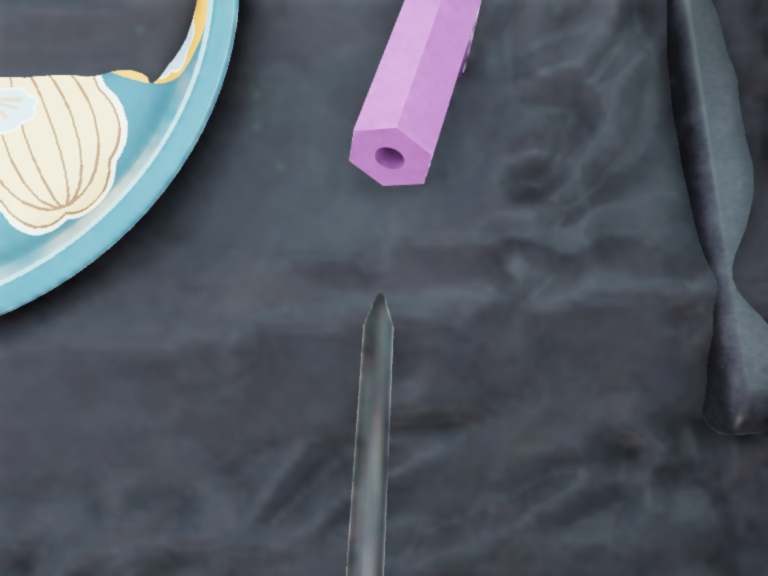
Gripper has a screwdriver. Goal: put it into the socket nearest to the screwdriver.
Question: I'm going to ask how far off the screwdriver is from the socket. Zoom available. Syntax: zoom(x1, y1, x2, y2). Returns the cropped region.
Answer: zoom(260, 70, 660, 470)
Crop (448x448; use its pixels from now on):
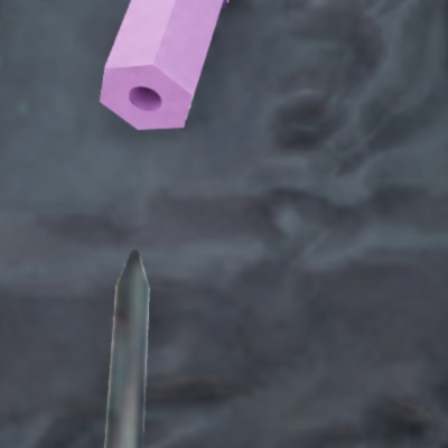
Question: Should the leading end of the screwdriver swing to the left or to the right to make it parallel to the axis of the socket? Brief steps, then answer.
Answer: Leading end at x=134, y=252
30 mm back along its center line: x=125, y=423
If it were straight, that would be at x=79, y=425
The difference has a component of 41.5 px to the right
At about 7.01 px/mm, that's 41.5 / 7.01 = 5.9 mm
Its back end leans asin(5.9 / 30) = 11° that way, so its leading end points to the left
Answer: right
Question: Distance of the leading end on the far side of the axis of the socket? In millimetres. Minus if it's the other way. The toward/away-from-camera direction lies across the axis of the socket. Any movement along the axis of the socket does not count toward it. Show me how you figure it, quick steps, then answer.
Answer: Leading end at x=134, y=252, socket at x=145, y=98
Gap along the axis ≈ 28.9 mm
Pushed straight in, it lands at x=177, y=119
Its miss has a component of 8.7 px further from the camera
Scale that way ≈ 3.58 px/mm
Offset = 8.7 / 3.58 = 2.4 mm
Answer: 2.4
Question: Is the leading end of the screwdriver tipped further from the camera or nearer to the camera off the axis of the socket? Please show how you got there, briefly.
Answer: If it were straight, the screwdriver would be seen about 61° from end-on
It's seen about 53° from end-on
Its back end leans 61 - 53 = 8° nearer to the camera, so its leading end points further from the camera
Answer: further
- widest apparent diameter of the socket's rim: 35 px
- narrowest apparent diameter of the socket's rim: 22 px
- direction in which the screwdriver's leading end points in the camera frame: [0.04, -0.80, 0.61]
